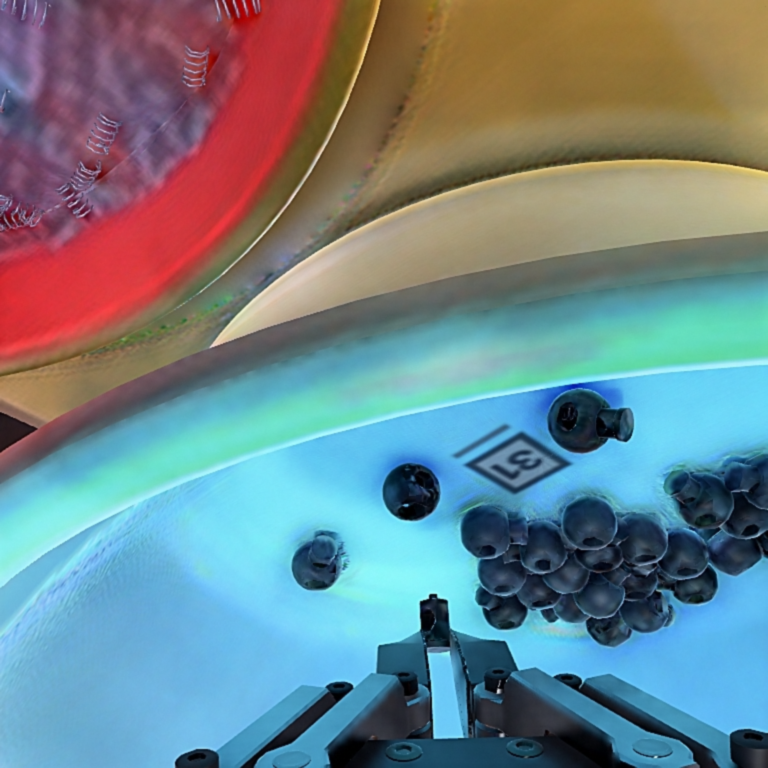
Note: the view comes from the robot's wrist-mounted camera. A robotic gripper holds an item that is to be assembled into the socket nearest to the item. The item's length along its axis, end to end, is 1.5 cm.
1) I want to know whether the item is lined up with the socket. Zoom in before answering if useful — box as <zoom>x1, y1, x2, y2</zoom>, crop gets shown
<zoom>270, 450, 520, 700</zoom>
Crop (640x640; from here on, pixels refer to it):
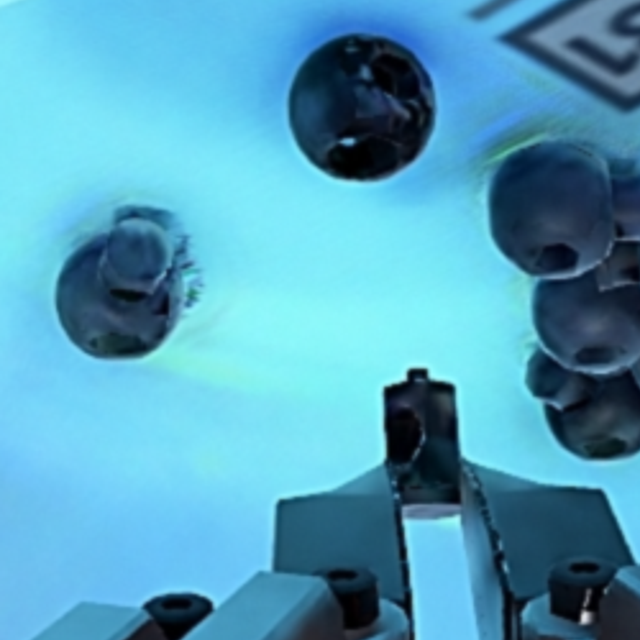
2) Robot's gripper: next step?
Swing the item's tail end 12 degrees towards the camera, pivoting on its leading end. Move the item 5 mm left and 4 mm towards the camera. Then slide it straight in.
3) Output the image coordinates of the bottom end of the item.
(417, 370)
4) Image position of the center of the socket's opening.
(364, 157)
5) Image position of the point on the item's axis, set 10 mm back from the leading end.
(423, 461)
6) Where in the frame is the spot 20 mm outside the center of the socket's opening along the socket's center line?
(372, 309)
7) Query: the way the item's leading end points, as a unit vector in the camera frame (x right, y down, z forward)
[-0.03, -0.87, 0.49]
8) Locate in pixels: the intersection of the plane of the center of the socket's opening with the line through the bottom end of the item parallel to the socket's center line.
(403, 170)
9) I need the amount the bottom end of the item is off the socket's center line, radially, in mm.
6
